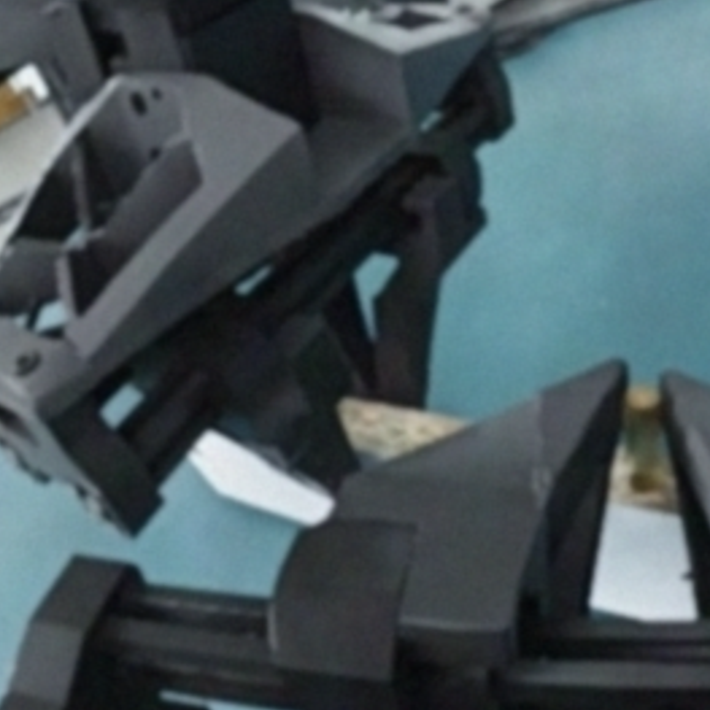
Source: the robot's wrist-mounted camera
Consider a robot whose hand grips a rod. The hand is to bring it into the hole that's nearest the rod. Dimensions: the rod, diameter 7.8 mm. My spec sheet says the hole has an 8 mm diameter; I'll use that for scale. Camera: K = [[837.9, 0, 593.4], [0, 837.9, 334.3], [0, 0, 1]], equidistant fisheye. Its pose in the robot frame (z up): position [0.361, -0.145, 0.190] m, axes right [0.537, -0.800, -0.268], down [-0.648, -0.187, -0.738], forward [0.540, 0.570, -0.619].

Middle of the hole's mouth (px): [645, 480]
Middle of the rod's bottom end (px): [641, 461]
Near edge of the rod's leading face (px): [645, 475]
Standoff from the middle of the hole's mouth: 4 mm
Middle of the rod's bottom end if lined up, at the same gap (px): [641, 467]
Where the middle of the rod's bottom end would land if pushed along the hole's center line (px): [645, 473]
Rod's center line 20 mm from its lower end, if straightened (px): [617, 396]

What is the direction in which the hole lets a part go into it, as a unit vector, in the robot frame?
[0.00, 0.00, -1.00]

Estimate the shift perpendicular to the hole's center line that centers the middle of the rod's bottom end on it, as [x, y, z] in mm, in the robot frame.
[-1.5, -1.0, 0.0]

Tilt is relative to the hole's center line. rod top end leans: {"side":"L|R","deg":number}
{"side":"R","deg":11}

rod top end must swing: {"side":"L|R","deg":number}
{"side":"L","deg":11}

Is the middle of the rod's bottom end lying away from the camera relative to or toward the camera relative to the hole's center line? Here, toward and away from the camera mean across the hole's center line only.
Away

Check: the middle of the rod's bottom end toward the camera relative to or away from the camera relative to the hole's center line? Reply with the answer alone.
Away

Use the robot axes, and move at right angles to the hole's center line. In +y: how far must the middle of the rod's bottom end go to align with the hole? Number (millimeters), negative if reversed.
-1

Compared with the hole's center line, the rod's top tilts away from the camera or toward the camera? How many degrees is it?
Toward, 14°

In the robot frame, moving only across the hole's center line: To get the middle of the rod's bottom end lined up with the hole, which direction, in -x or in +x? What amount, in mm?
-x, 2 mm

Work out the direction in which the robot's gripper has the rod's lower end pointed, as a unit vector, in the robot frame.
[0.03, 0.30, -0.95]
